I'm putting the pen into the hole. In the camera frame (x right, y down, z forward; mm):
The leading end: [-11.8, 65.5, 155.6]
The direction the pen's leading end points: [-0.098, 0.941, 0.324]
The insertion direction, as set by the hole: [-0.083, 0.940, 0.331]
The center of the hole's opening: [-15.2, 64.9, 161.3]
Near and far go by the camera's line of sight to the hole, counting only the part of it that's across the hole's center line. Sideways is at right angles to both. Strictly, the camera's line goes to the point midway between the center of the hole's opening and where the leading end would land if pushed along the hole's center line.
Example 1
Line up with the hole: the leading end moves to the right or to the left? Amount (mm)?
left, 3 mm

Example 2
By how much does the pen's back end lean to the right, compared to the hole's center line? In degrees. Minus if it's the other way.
1

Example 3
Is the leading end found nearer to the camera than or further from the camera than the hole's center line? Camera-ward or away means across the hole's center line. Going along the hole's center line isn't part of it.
nearer
